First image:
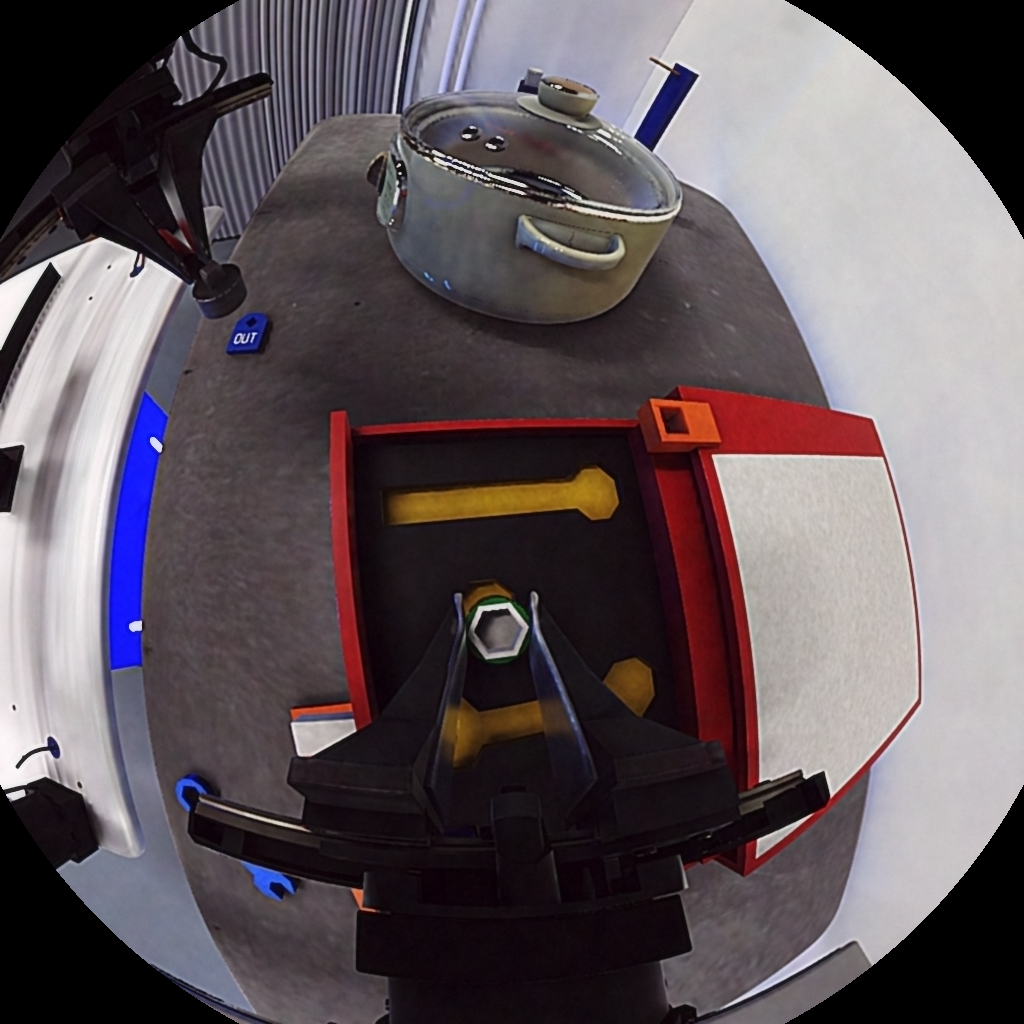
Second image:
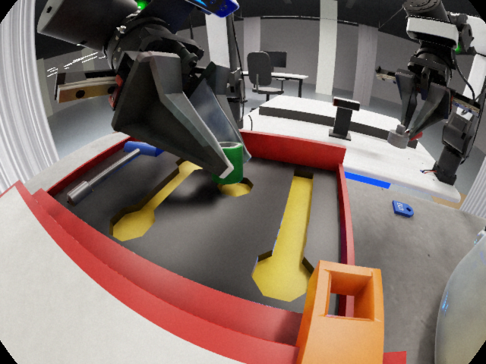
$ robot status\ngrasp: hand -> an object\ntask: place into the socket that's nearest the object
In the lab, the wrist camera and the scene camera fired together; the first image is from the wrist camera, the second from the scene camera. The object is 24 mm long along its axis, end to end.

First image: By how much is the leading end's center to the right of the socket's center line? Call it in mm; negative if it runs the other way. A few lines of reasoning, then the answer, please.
Leading end at (495, 623), socket at (486, 610)
Gap along the axis ≈ 5.7 mm
Pushed straight in, it lands at (492, 623)
Its miss has a component of 5.3 px to the right
Scale that way ≈ 2.49 px/mm
Offset = 5.3 / 2.49 = 2.1 mm
=> 2.1
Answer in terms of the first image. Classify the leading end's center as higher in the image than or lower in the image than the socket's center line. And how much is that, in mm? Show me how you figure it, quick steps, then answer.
Leading end at (495, 623), socket at (486, 610)
Gap along the axis ≈ 5.7 mm
Pushed straight in, it lands at (492, 623)
Its miss has a component of 12.7 px toward the bottom of the picture
Scale that way ≈ 2.51 px/mm
Offset = 12.7 / 2.51 = 5.1 mm
=> lower, 5.1 mm
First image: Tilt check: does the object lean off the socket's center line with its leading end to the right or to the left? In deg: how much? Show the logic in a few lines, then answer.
Leading end at (495, 623)
20 mm back along its center line: (497, 629)
If it were straight, that would be at (507, 624)
The difference has a component of 9.7 px to the left
At about 2.95 px/mm, that's 9.7 / 2.95 = 3.3 mm
Its tail end leans asin(3.3 / 20) = 9° that way, so its leading end points to the right
=> right, 9°
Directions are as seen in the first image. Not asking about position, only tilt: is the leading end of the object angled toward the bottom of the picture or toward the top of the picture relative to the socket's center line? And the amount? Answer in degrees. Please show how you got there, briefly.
Leading end at (495, 623)
20 mm back along its center line: (497, 629)
If it were straight, that would be at (507, 624)
The difference has a component of 5.5 px toward the bottom of the picture
At about 2.98 px/mm, that's 5.5 / 2.98 = 1.8 mm
Its tail end leans asin(1.8 / 20) = 5° that way, so its leading end points toward the top of the picture
=> up, 5°
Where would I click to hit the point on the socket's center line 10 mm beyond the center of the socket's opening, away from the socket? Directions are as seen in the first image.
(491, 610)
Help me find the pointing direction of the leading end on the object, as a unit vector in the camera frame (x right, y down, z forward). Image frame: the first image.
[-0.08, 0.17, 0.98]
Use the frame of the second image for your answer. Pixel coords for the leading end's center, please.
(227, 178)
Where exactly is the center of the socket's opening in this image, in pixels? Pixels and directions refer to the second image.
(235, 185)
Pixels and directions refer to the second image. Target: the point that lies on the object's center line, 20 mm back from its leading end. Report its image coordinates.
(226, 150)
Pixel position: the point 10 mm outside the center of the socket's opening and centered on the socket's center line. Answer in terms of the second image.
(235, 173)
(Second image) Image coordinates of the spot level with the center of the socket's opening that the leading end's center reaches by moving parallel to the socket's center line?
(227, 185)
